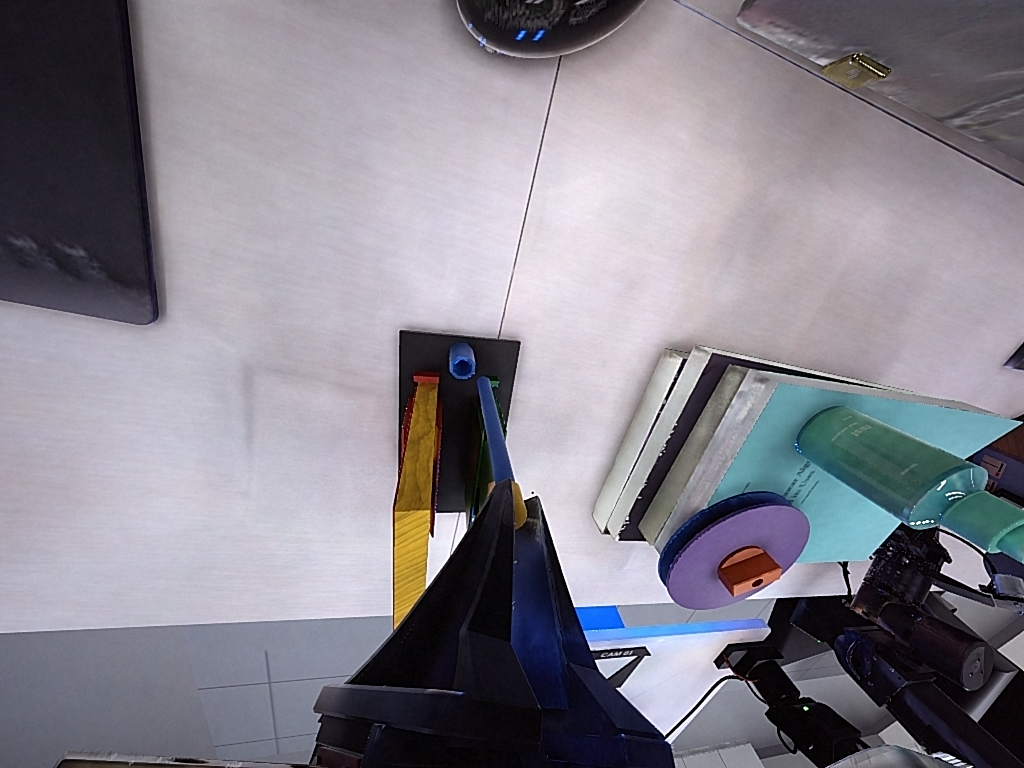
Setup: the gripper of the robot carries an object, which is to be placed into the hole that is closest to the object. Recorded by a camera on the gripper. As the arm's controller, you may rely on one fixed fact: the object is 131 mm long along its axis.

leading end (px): x=483, y=380
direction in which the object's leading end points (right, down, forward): [-0.17, -0.45, 0.88]
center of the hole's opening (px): x=462, y=367
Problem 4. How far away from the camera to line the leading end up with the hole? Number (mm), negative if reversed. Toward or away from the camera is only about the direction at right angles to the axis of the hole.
-12.2
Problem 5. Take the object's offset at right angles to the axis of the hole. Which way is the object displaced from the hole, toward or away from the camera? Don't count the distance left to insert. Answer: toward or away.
away
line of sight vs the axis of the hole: 23°
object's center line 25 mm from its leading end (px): x=486, y=396
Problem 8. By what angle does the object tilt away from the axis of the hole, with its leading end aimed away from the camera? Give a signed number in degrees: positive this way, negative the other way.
-1
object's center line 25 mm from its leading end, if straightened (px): x=486, y=395
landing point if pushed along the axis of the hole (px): x=482, y=379
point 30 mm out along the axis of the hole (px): x=464, y=385
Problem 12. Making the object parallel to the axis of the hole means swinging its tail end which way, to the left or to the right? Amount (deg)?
0°
